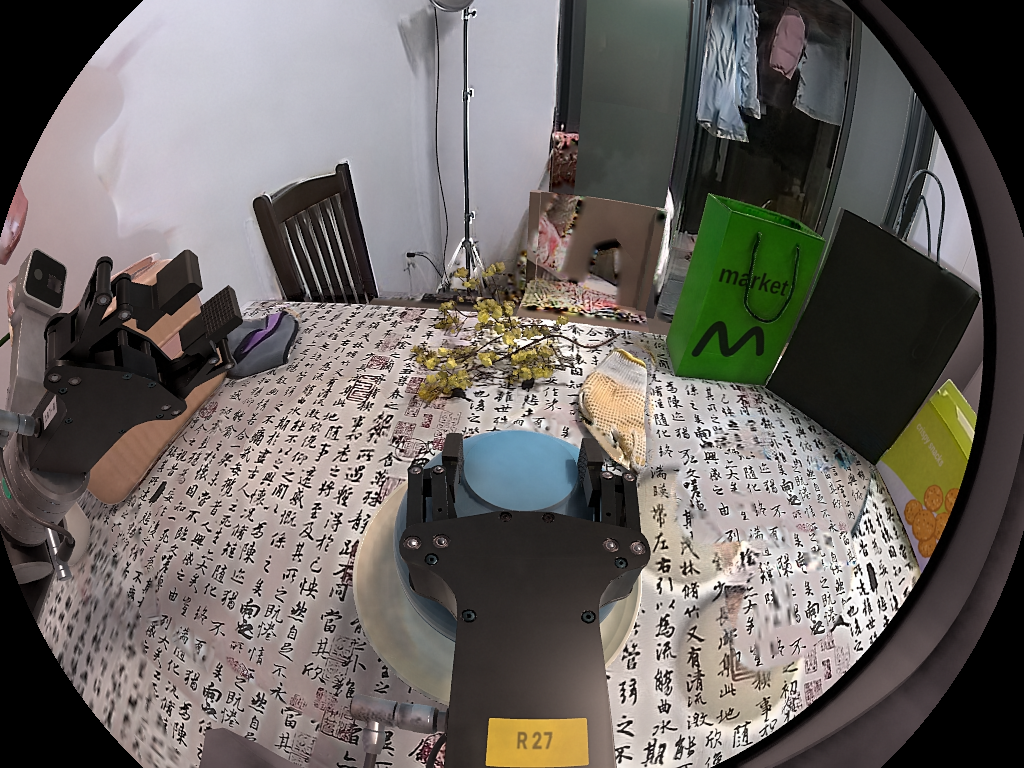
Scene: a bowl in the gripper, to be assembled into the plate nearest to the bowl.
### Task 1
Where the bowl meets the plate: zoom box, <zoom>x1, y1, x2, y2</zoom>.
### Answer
<zoom>200, 228, 740, 768</zoom>
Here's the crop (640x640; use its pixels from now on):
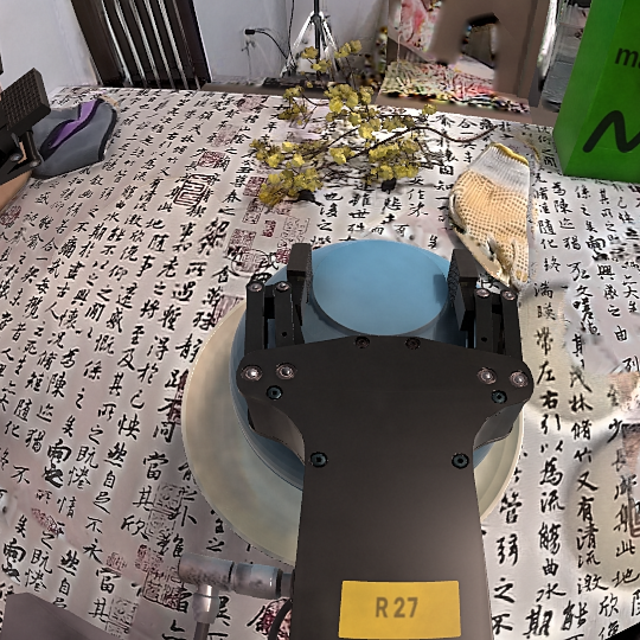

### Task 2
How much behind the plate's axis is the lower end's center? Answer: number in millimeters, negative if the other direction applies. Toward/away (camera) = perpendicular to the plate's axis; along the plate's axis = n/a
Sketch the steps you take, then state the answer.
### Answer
Lower end at [371, 377], plate at [351, 401]
Gap along the axis ≈ 17.1 mm
Pushed straight in, it lands at [370, 388]
Its miss has a component of 13.6 px away from the viewer
Scale that way ≈ 1.58 px/mm
Offset = 13.6 / 1.58 = 8.6 mm
Final answer: 8.6

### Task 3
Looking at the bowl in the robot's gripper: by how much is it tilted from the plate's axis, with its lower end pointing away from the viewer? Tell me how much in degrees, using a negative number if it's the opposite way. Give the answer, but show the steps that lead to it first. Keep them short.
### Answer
If it were straight, the bowl would be seen about 23° from end-on
It's seen about 33° from end-on
Its rear end leans 33 - 23 = 10° away from the viewer, so its lower end points toward the viewer
Final answer: -10

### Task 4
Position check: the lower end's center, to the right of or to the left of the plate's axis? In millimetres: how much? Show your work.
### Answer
Lower end at [371, 377], plate at [351, 401]
Gap along the axis ≈ 17.1 mm
Pushed straight in, it lands at [370, 388]
Its miss has a component of 18.6 px to the right
Scale that way ≈ 1.75 px/mm
Offset = 18.6 / 1.75 = 10.6 mm
Final answer: Right, 10.6 mm
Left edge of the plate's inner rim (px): [188, 386]
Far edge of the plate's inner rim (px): [356, 267]
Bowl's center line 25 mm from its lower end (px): [373, 351]
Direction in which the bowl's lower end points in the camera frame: [-0.05, 0.85, 0.52]
